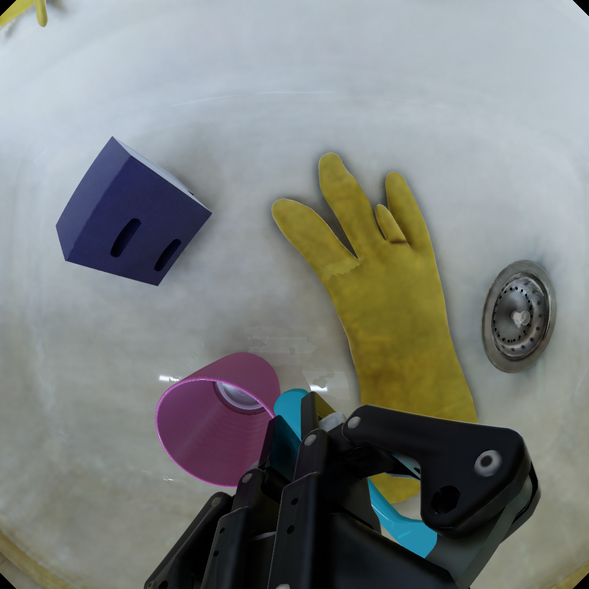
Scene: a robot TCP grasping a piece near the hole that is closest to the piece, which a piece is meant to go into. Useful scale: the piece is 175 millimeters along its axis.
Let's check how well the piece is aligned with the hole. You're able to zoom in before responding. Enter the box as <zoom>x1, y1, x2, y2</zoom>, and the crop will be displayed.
<zoom>90, 230, 330, 470</zoom>
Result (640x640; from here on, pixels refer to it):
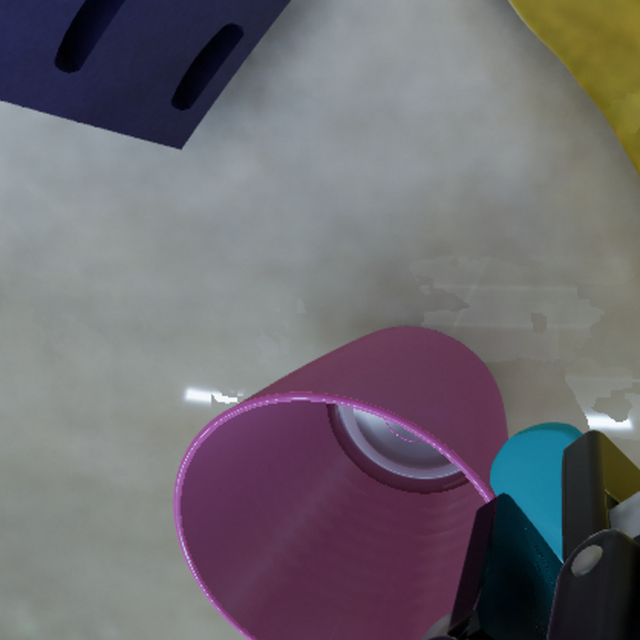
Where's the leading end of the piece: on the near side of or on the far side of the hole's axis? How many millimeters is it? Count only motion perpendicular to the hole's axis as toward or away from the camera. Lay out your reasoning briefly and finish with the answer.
Leading end at x=513, y=435, hole at x=205, y=66
Gap along the axis ≈ 114.9 mm
Pushed straight in, it lands at x=208, y=84
Its miss has a component of 16.3 px to the far side
Scale that way ≈ 2.62 px/mm
Offset = 16.3 / 2.62 = 6.2 mm
So: 6.2 mm to the far side
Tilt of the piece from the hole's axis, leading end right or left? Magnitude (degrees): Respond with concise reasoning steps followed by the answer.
Leading end at x=513, y=435
10 mm back along its center line: x=544, y=476
If it were straight, that would be at x=549, y=471
The difference has a component of 6.4 px left
At about 5.13 px/mm, that's 6.4 / 5.13 = 1.2 mm
Its back end leans asin(1.2 / 10) = 7° that way, so its leading end points right
So: 7° right
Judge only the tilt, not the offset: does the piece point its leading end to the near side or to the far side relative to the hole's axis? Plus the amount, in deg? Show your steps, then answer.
If it were straight, the piece would be seen about 83° from end-on
It's seen about 89° from end-on
Its back end leans 89 - 83 = 6° to the far side, so its leading end points to the near side
So: 6° to the near side
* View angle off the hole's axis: 47°
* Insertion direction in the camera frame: [-0.70, -0.64, 0.33]
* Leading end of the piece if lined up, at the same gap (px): x=518, y=425
